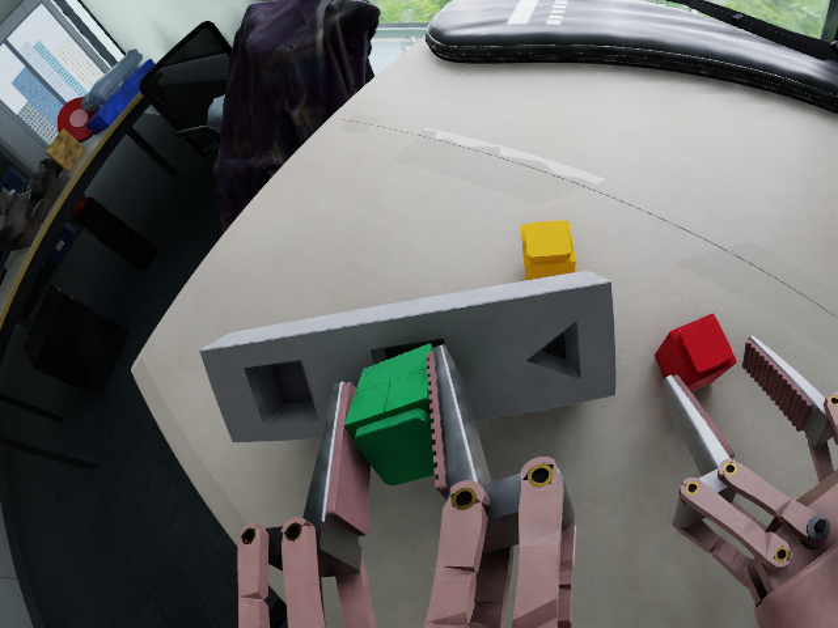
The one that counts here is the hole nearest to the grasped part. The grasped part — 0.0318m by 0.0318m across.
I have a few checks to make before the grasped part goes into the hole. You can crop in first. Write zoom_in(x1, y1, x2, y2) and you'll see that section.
zoom_in(310, 280, 510, 480)
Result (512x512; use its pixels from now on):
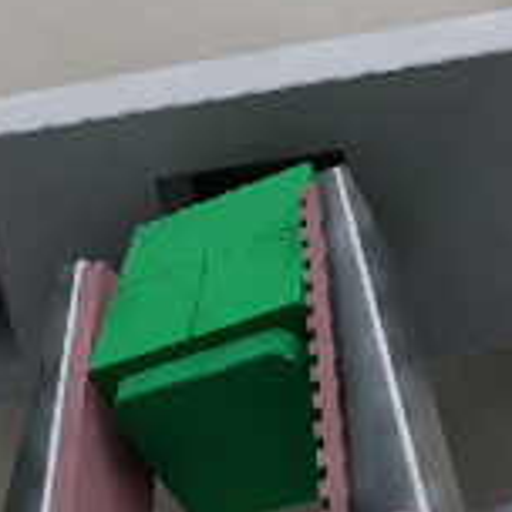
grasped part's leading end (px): (262, 271)
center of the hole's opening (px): (265, 251)
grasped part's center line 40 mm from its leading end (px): (241, 431)
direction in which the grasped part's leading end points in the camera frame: [0.06, -0.39, 0.92]
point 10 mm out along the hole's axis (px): (259, 275)
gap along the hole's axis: 8 mm
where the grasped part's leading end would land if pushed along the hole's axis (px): (267, 253)
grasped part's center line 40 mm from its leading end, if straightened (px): (230, 394)
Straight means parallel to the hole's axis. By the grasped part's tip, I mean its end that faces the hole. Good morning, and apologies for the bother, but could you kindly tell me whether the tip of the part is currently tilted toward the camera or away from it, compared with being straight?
Toward
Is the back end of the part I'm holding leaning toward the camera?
No.
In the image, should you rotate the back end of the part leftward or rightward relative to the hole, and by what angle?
Leftward, 3.8°
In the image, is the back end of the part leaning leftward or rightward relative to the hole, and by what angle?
Rightward, 3.8°
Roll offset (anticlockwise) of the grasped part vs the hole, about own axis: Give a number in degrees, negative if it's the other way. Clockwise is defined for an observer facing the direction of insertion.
13.5
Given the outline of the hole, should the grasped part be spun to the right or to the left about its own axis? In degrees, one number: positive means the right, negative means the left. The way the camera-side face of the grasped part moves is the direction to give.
13.5
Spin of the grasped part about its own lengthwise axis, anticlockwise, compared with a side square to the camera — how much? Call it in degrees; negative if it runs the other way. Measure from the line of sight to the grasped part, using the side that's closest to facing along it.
31.9
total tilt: 9.0°
